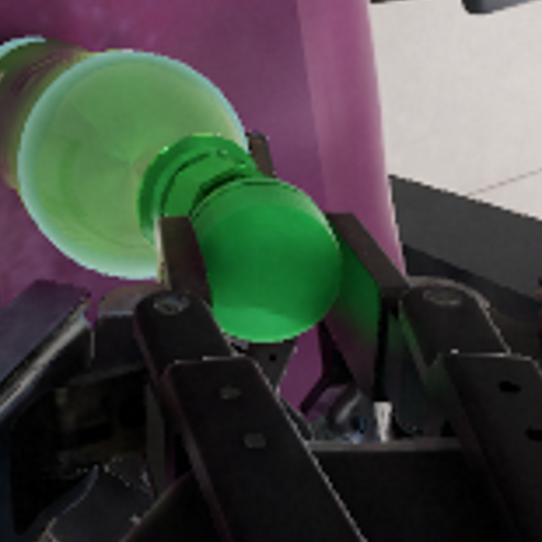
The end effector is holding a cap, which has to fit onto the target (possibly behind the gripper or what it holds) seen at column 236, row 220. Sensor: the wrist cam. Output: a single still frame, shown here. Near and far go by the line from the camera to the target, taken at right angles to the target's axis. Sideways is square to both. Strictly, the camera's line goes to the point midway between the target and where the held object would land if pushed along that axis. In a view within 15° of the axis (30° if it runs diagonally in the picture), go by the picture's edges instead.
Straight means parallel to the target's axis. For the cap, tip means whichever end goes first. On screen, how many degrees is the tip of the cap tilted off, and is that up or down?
16°, up
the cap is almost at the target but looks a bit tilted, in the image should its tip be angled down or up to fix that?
its tip should be angled down.
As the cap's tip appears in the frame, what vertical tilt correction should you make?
Tip tilted down
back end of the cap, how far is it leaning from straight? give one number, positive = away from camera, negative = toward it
-13°
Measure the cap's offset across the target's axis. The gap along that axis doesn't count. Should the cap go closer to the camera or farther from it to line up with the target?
Closer
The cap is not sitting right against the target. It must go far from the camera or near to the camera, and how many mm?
Near to the camera, by 2.1 mm.
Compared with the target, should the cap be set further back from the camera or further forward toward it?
Further forward
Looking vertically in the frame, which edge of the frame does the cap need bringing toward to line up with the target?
The top edge
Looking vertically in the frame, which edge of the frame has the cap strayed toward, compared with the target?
The bottom edge
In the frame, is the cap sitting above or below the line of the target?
Below
